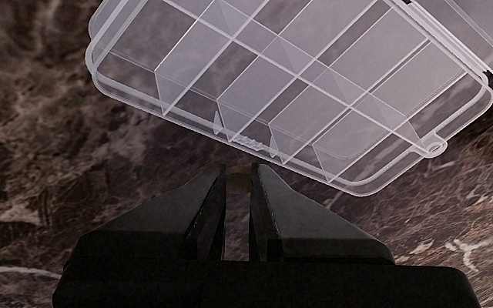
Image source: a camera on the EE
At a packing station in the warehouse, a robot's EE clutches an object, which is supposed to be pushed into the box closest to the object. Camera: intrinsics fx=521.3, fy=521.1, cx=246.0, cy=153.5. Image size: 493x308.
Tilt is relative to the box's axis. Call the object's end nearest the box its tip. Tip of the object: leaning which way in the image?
Right

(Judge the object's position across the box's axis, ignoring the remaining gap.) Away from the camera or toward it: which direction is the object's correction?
Toward the camera.

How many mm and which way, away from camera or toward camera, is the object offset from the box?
10.5 mm away from the camera.

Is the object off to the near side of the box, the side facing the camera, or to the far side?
far

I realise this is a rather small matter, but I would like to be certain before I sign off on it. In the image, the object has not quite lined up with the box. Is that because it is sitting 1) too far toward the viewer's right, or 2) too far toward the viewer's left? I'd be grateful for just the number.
2
